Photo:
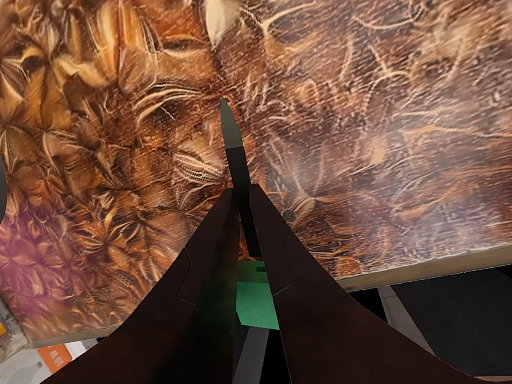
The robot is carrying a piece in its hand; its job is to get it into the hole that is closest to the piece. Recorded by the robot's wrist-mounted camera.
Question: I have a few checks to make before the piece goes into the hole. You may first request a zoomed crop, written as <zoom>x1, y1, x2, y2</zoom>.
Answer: <zoom>220, 220, 320, 320</zoom>
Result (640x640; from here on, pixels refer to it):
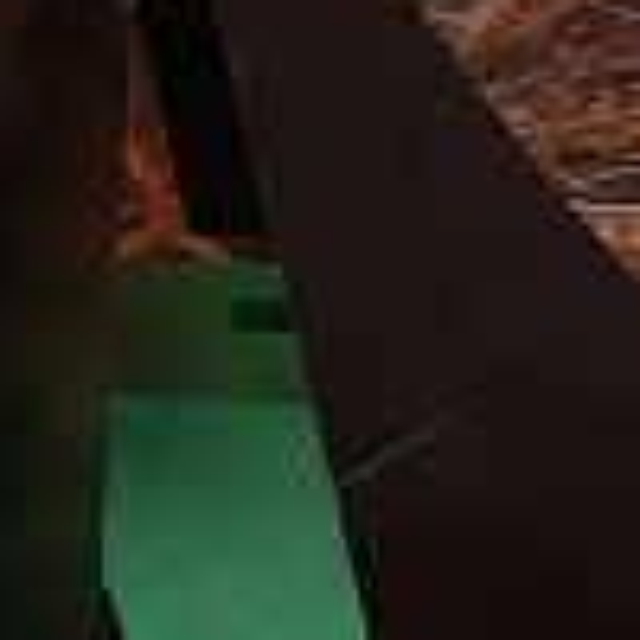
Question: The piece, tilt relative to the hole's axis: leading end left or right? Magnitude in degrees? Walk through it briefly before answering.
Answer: Leading end at (237, 232)
20 mm back along its center line: (197, 38)
If it were straight, that would be at (189, 38)
The difference has a component of 7.3 px right
At about 12.52 px/mm, that's 7.3 / 12.52 = 0.6 mm
Its rear end leans asin(0.6 / 20) = 2° that way, so its leading end points left
=> Left, 2°
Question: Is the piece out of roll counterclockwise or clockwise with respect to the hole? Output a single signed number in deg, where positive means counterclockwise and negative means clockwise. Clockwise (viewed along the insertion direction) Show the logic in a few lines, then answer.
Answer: Across its leading end, its midline runs from (190, 234) to (285, 230)
Matched to the hole, that would run from (191, 230) to (284, 234)
So it's rolled about 7° counterclockwise
=> 7
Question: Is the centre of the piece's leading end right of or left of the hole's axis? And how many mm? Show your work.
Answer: Leading end at (237, 232), hole at (288, 316)
Gap along the axis ≈ 10.2 mm
Pushed straight in, it lands at (259, 319)
Its miss has a component of 28.8 px left
Scale that way ≈ 11.17 px/mm
Offset = 28.8 / 11.17 = 2.6 mm
=> Left, 2.6 mm
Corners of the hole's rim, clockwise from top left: (236, 298), (348, 302), (342, 335), (227, 329)
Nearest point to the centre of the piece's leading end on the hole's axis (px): (267, 228)
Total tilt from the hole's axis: 2°
